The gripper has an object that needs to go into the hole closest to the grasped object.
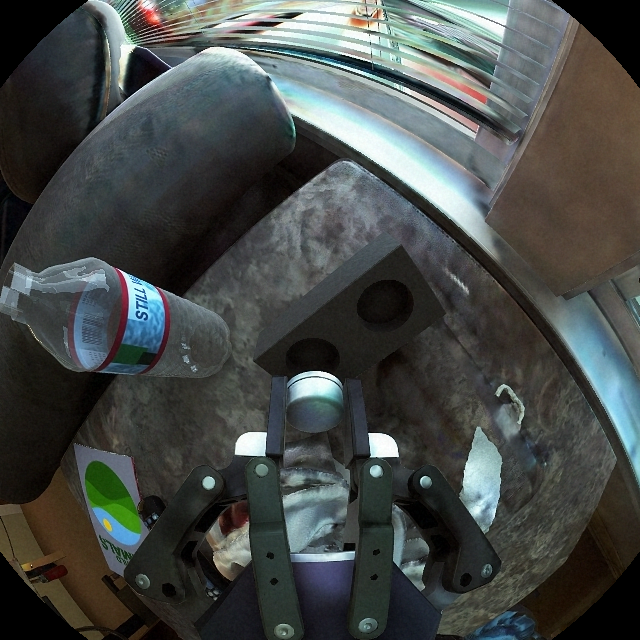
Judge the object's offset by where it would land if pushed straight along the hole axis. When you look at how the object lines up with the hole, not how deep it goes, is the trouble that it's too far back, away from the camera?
Yes

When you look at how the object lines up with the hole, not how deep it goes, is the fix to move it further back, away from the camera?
No
